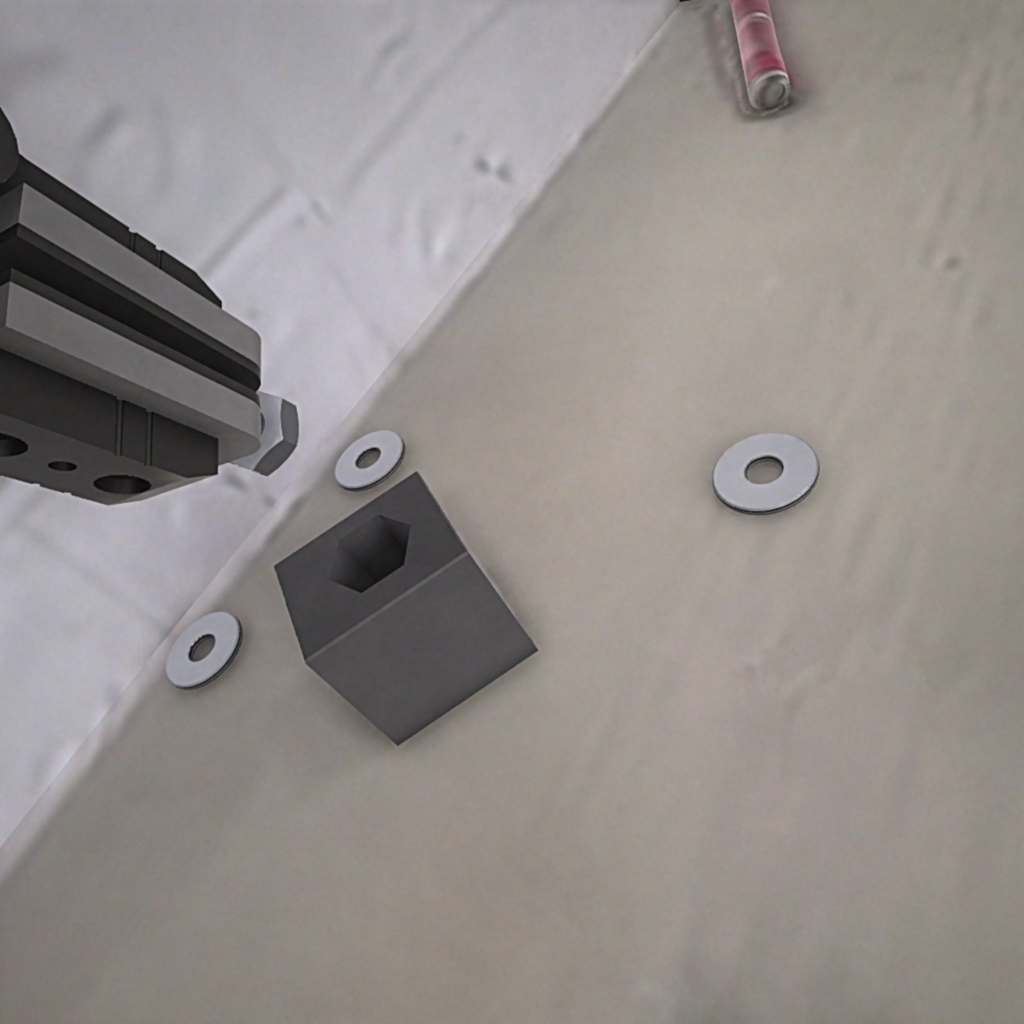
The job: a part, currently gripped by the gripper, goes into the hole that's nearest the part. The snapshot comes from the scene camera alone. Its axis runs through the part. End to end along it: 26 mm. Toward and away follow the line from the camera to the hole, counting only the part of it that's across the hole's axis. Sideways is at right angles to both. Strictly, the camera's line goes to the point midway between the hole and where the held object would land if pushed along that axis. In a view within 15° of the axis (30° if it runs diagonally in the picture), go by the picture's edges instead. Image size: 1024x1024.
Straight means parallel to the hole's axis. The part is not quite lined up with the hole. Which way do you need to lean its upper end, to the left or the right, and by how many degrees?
To the right, 18°

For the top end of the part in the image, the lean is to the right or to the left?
left

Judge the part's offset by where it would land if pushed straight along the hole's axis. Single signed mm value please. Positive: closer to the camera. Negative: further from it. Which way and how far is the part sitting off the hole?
-2.0

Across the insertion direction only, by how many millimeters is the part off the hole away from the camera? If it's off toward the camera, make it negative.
+2.0 mm

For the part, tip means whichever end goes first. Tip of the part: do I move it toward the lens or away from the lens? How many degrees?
Toward the lens, 15°

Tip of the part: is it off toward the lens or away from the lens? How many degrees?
Away from the lens, 15°

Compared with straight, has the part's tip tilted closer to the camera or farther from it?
Farther from the camera.
